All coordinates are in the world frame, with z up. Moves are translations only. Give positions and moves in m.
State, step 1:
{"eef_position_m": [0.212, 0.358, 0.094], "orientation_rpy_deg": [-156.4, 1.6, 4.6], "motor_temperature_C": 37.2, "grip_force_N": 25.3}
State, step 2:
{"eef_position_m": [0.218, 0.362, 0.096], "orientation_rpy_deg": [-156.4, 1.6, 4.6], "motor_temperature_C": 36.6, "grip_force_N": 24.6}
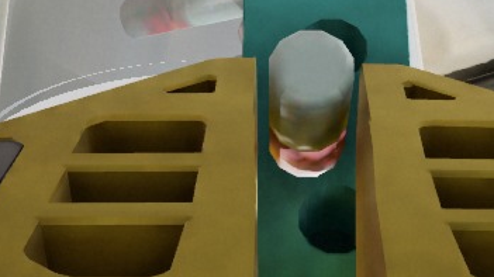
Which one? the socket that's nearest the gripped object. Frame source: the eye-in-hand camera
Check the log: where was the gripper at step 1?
[0.212, 0.358, 0.094]
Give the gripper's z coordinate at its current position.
0.096
